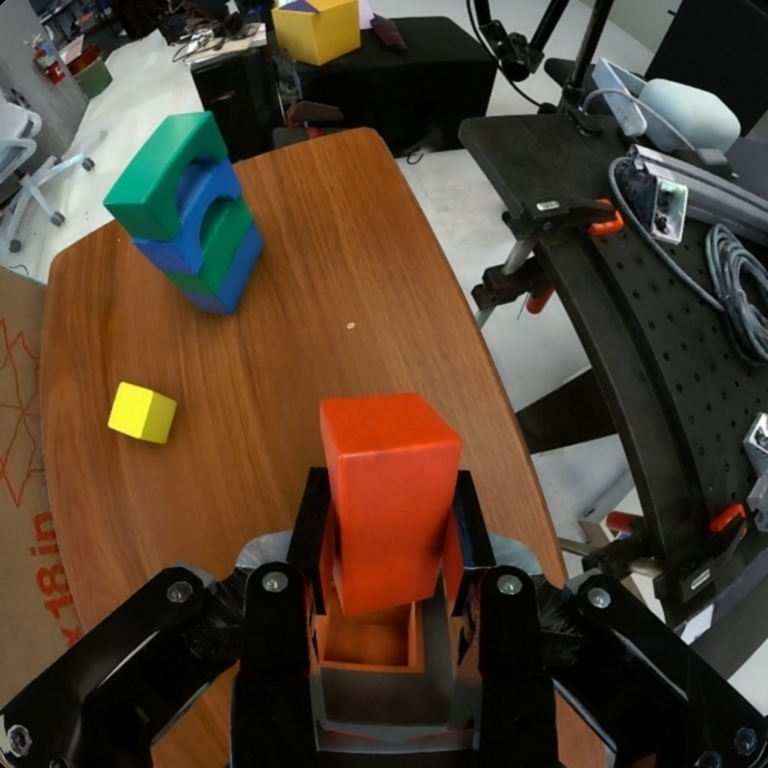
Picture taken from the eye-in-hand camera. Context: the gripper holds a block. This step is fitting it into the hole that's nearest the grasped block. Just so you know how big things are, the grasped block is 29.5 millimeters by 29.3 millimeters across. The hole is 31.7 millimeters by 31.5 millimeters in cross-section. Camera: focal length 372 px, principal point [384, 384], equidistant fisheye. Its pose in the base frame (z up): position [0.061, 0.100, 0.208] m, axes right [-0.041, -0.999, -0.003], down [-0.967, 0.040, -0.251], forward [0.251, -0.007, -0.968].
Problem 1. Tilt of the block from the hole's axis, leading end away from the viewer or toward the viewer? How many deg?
Away, 1°

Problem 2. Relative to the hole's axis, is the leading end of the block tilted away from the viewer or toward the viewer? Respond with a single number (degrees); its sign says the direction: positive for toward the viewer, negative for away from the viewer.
-1

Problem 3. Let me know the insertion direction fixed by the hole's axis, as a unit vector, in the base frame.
[-0.82, 0.08, -0.56]

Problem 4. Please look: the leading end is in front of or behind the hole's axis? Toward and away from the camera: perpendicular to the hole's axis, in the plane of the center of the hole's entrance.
Behind

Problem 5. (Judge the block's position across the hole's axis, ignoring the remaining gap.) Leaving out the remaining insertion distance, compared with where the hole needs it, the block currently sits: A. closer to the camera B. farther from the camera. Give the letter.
B

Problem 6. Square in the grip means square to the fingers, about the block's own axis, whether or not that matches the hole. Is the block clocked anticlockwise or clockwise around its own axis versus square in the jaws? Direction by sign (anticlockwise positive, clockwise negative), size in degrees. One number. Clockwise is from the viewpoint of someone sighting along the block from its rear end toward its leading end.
17

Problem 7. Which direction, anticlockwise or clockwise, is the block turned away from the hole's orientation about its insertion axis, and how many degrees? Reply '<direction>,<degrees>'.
anticlockwise,19

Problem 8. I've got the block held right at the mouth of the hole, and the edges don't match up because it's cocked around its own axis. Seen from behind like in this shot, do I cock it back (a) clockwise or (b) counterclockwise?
a

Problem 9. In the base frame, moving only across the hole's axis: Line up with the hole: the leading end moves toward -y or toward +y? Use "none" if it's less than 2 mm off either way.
+y

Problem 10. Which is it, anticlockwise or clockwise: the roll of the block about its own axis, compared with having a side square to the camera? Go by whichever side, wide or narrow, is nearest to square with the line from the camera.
Anticlockwise

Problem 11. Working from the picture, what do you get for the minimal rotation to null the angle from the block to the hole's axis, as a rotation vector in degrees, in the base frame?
[0, 1, 0]
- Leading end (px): [377, 575]
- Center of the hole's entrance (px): [367, 624]
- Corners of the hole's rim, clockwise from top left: [326, 585], [414, 590], [416, 666], [311, 659]
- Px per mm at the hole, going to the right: 3.1
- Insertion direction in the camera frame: [-0.04, 0.94, 0.34]
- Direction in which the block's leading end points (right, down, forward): [-0.04, 0.93, 0.36]
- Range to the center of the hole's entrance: 13.0 cm
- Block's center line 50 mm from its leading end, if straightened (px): [384, 449]
